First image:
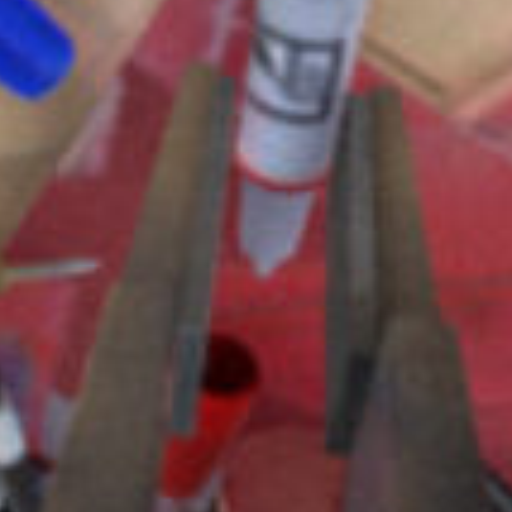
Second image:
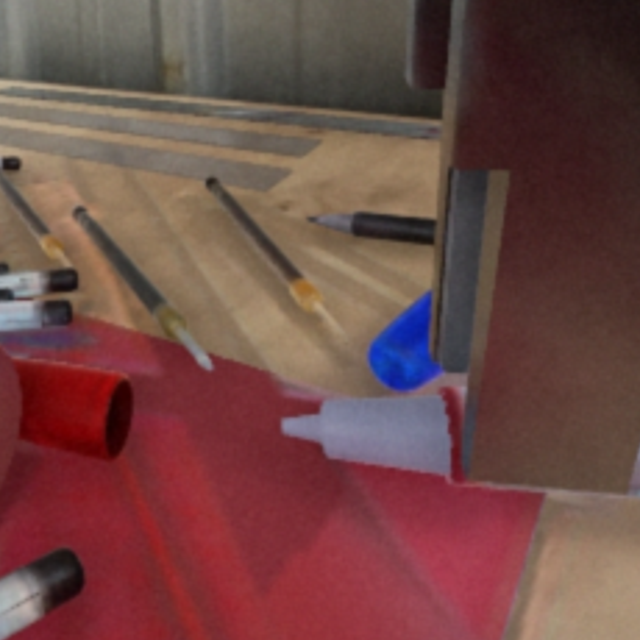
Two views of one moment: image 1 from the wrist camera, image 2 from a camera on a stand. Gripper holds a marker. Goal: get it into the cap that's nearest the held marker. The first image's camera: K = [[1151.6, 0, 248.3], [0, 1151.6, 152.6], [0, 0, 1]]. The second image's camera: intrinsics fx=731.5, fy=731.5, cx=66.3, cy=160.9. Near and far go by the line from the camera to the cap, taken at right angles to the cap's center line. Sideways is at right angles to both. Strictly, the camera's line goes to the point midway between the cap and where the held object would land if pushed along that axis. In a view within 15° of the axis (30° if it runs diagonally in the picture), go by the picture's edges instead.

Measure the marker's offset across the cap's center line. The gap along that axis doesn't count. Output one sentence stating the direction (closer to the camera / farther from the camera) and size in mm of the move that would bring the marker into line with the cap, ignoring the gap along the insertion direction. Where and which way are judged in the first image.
Move it 5.2 mm farther from the camera.
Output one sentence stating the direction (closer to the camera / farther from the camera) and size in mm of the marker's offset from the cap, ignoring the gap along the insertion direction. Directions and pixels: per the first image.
The marker is 5.2 mm closer to the camera.
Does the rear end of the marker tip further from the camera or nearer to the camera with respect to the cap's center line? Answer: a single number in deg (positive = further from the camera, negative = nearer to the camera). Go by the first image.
-4
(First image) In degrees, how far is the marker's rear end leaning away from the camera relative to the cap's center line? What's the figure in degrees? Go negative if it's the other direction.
-4
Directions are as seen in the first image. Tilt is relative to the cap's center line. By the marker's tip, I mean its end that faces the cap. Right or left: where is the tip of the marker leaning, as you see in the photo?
right
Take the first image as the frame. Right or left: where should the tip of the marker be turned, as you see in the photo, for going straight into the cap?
left
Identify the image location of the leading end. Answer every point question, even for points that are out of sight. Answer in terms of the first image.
(262, 272)
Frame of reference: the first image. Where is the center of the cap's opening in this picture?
(220, 365)
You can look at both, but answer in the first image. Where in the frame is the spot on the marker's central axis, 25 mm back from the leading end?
(285, 158)
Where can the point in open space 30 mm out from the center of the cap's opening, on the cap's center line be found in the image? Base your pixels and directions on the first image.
(267, 250)
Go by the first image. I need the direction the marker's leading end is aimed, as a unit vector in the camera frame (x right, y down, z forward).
[-0.13, 0.75, 0.65]
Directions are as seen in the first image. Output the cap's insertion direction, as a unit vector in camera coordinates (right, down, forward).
[-0.28, 0.75, 0.61]
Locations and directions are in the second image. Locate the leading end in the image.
(282, 426)
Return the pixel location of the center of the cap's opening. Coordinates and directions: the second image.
(119, 417)
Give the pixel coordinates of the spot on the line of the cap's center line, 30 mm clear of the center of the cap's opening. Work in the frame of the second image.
(284, 452)
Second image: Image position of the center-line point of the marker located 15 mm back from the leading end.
(379, 432)
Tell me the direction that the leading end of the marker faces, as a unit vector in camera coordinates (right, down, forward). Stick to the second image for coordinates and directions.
[-0.95, 0.05, 0.32]
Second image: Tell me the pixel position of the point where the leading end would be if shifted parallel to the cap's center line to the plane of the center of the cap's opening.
(117, 393)
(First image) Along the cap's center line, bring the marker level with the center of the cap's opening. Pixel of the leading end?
(214, 386)
